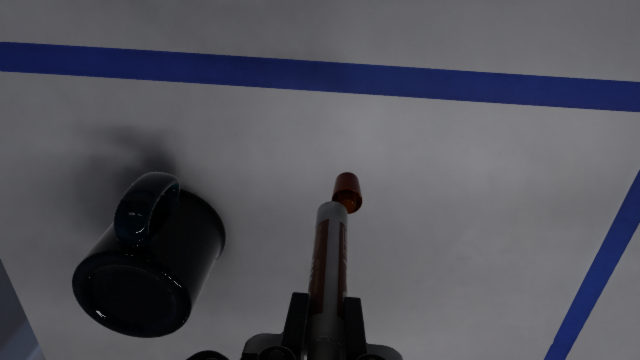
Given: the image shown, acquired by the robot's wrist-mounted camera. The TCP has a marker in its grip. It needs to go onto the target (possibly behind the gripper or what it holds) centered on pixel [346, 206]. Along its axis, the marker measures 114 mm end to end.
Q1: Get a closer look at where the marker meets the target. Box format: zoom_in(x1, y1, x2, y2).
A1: zoom_in(260, 170, 360, 270)
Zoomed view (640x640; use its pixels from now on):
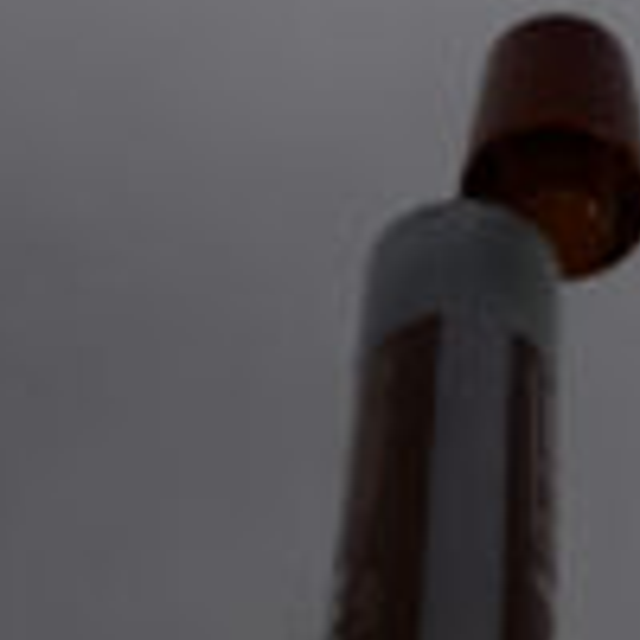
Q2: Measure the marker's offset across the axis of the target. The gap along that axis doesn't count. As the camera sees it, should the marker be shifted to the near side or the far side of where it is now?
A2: the near side
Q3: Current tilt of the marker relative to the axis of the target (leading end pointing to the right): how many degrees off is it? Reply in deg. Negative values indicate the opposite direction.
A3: 0.3
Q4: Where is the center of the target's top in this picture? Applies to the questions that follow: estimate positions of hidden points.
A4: x=556, y=233
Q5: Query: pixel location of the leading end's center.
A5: x=462, y=281
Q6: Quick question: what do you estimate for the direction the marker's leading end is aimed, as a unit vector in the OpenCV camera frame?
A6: [0.06, -0.49, 0.87]
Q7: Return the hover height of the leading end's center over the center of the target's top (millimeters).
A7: 5.4
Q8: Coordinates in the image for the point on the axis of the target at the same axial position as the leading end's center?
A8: x=556, y=266
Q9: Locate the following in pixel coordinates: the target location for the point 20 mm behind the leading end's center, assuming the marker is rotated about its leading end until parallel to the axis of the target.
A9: x=456, y=418
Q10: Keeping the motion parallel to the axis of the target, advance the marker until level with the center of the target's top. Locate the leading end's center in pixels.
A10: x=464, y=247
